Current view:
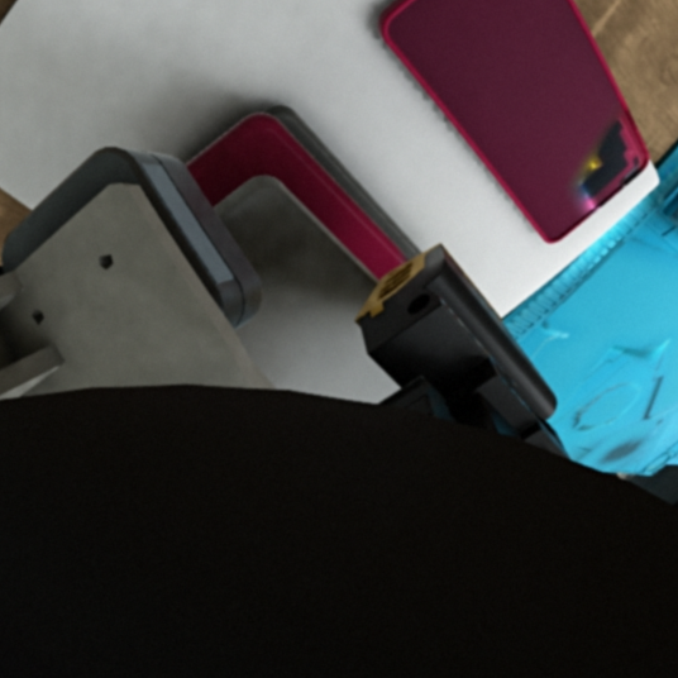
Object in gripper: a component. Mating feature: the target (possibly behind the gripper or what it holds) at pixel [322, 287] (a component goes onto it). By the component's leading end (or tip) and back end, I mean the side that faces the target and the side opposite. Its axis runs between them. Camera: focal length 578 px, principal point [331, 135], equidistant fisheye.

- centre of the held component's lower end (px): [313, 340]
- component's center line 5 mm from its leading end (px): [316, 350]
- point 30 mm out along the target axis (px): [335, 339]
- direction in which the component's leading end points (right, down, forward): [-0.26, -0.45, 0.85]
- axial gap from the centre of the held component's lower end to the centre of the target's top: 35 mm
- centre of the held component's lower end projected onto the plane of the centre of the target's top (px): [300, 277]
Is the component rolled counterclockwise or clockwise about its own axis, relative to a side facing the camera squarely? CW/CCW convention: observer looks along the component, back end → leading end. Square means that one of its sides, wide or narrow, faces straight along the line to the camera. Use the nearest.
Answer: counterclockwise
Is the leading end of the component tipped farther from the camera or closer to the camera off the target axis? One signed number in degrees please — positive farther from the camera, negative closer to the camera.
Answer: +0.3
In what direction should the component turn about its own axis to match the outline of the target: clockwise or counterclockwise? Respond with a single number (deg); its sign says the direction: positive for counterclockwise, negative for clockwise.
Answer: +1.3
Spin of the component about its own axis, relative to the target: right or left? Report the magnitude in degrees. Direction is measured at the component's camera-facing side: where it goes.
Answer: 1.3° right
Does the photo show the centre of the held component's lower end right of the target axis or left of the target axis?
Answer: left
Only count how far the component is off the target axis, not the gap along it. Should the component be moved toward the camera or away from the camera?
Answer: away from the camera
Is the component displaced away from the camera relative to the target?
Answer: No
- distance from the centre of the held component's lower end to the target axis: 11 mm
